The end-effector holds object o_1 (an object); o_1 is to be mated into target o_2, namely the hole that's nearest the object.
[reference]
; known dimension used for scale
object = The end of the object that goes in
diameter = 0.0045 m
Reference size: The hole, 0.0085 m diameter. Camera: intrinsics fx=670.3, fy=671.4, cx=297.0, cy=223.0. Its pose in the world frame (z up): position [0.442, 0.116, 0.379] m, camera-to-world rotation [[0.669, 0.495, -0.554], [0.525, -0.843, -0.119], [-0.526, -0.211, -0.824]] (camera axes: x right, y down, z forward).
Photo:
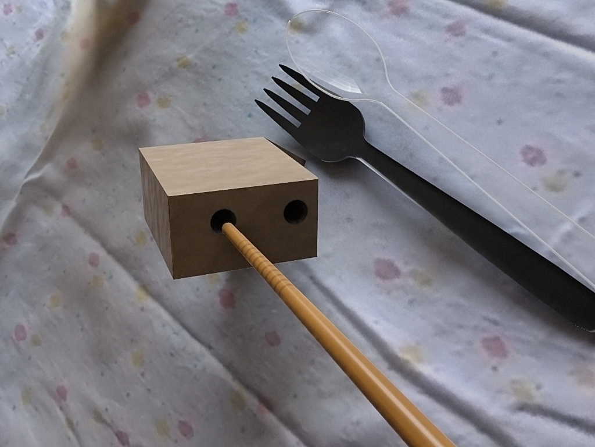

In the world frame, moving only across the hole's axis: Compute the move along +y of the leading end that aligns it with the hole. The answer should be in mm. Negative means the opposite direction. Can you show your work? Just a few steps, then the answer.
Move right ≈ 3.0 mm, along [0.37, 0.56, -0.74]
Move down in the image ≈ 4.2 mm, along [0.25, -0.83, -0.50]
y: 3.0 × 0.56 + 4.2 × -0.83 = -1.8 mm
=> -1.8
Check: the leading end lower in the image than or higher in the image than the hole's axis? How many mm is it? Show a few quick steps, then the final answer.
Leading end at (225, 226), hole at (223, 221)
Gap along the axis ≈ 14.3 mm
Pushed straight in, it lands at (213, 210)
Its miss has a component of 12.3 px up in the image
Scale that way ≈ 2.92 px/mm
Offset = 12.3 / 2.92 = 4.2 mm
=> 4.2 mm higher
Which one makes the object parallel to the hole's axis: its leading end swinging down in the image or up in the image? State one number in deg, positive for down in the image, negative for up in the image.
4
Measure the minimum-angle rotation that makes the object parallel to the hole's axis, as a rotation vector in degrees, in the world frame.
[0, -8, 0]
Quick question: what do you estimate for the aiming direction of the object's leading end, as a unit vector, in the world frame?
[-0.94, 0.00, -0.33]
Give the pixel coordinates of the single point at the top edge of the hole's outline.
(222, 209)
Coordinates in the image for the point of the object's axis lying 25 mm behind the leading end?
(260, 263)
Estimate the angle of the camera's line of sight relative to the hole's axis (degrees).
26
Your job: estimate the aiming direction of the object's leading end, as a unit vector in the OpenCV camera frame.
[-0.46, -0.40, 0.80]
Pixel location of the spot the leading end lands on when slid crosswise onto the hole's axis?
(235, 237)
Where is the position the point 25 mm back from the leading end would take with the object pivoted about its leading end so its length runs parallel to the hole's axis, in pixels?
(250, 259)
